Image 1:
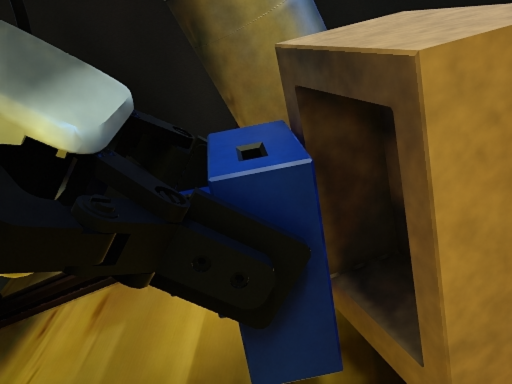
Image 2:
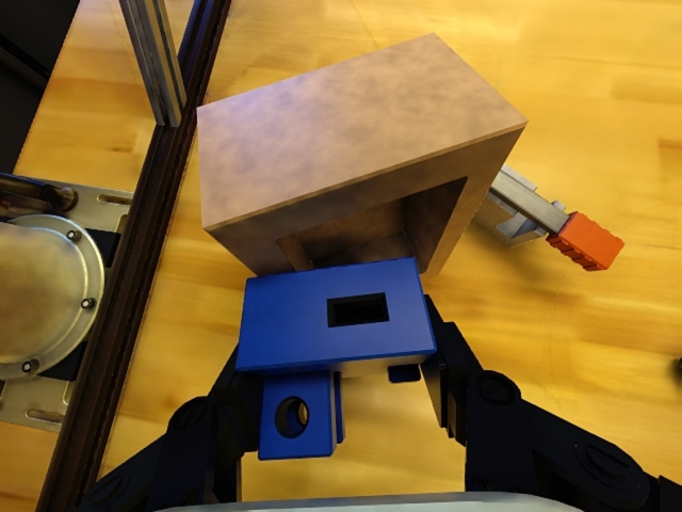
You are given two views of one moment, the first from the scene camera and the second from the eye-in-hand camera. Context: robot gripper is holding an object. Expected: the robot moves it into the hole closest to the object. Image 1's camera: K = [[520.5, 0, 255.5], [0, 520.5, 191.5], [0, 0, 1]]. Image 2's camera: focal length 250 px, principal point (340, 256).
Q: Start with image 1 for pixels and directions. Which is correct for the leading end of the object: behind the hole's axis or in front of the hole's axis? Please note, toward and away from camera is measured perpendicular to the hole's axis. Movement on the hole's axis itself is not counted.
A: behind
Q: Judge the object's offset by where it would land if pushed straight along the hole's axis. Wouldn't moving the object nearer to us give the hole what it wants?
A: Yes
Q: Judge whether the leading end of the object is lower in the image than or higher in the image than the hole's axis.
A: lower
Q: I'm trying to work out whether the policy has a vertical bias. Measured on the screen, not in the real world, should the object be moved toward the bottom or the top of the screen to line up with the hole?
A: Top
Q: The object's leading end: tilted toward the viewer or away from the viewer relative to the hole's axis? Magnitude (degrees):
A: toward, 10°
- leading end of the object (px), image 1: (311, 235)
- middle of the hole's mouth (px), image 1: (353, 214)
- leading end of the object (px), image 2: (342, 300)
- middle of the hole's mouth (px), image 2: (373, 261)
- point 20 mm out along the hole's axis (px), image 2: (390, 300)
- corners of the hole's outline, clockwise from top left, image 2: (273, 240), (469, 175), (425, 272), (323, 307)
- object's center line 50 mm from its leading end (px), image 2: (351, 421)
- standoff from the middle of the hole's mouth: 9 mm
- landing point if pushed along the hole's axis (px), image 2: (337, 284)
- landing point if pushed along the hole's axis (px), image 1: (333, 228)
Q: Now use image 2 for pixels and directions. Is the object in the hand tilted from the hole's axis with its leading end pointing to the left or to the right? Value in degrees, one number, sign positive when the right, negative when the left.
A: 13
